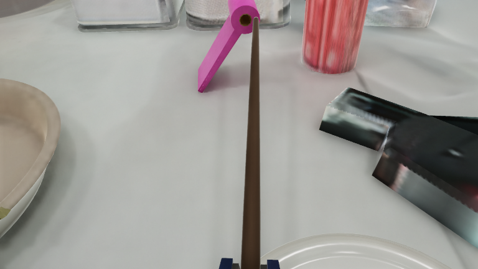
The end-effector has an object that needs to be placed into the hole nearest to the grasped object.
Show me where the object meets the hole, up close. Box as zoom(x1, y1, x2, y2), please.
zoom(220, 0, 320, 100)
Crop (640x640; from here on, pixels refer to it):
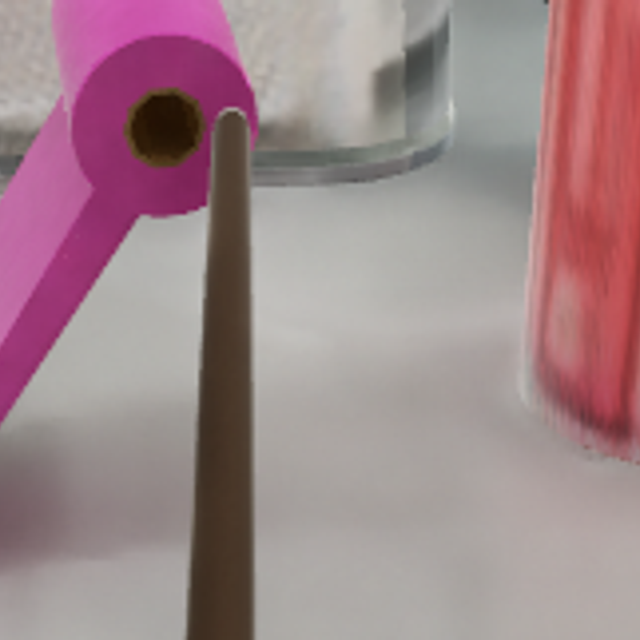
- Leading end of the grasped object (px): (231, 120)
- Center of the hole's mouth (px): (164, 128)
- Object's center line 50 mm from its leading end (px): (225, 402)
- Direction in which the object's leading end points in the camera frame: [0.04, -0.75, 0.66]
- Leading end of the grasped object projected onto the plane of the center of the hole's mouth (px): (220, 86)
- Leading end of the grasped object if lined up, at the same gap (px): (173, 163)
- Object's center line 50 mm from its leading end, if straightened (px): (297, 322)
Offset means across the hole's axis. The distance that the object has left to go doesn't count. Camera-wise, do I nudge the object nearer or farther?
farther
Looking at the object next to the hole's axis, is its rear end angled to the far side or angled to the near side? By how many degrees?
Far side, 7.1°
